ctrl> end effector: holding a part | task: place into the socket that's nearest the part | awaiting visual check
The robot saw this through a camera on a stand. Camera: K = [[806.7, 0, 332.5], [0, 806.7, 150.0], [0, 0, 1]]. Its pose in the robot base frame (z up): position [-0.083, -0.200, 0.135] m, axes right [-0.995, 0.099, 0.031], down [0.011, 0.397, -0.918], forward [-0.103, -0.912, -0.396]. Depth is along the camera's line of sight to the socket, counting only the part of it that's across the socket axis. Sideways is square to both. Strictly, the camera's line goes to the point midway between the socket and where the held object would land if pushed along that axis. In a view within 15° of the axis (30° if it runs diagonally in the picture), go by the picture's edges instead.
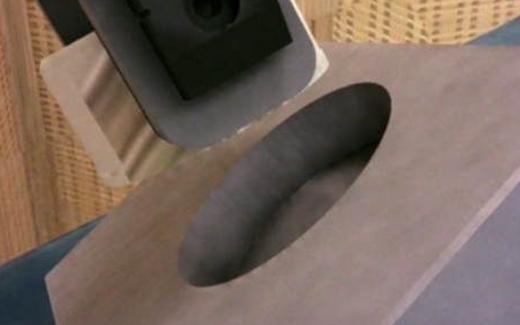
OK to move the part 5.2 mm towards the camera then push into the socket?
Not yet. Swing the part's back end 14° left and 6° towards the camera, pivoting on its leading end. Then make that move, and slide it straight in.
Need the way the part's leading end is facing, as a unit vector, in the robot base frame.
[-0.47, 0.16, -0.87]
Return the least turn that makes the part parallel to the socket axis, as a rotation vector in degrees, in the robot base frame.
[-7, 12, 6]
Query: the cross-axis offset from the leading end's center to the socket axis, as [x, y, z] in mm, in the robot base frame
[-1.7, 4.7, 1.5]
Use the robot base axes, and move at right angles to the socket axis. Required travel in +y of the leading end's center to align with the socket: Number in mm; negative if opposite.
4.7
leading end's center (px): (217, 120)
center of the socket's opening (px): (280, 177)
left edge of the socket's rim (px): (178, 274)
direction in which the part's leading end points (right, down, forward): [0.45, 0.86, 0.24]
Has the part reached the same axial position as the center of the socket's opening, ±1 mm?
no
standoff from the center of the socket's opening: 12.1 mm
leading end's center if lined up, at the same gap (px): (227, 122)
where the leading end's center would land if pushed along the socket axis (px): (268, 173)
